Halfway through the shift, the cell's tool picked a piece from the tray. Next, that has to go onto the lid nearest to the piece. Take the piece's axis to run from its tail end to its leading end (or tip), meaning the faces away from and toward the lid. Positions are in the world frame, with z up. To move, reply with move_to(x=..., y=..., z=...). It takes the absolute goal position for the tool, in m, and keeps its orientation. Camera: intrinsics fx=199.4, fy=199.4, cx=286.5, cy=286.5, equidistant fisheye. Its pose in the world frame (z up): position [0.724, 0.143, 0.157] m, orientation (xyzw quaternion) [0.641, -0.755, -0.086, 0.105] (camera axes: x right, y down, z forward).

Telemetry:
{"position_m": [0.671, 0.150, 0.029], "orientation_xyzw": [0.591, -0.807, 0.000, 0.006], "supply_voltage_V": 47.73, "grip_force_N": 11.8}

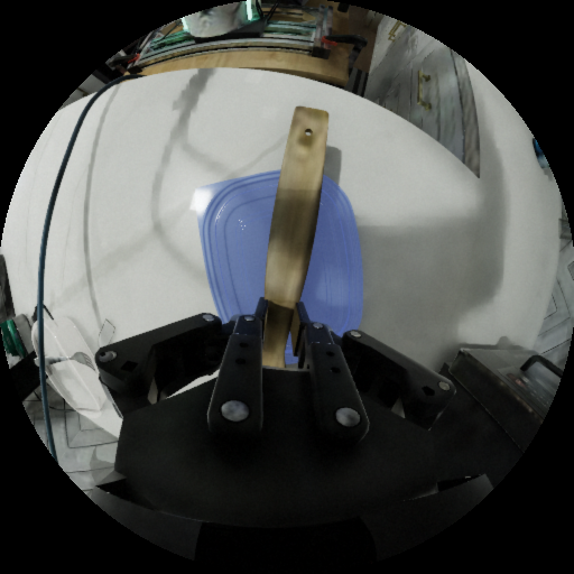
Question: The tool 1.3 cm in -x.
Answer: move_to(x=0.658, y=0.150, z=0.029)

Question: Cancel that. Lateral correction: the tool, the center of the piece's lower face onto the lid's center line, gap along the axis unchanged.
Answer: move_to(x=0.685, y=0.139, z=0.029)
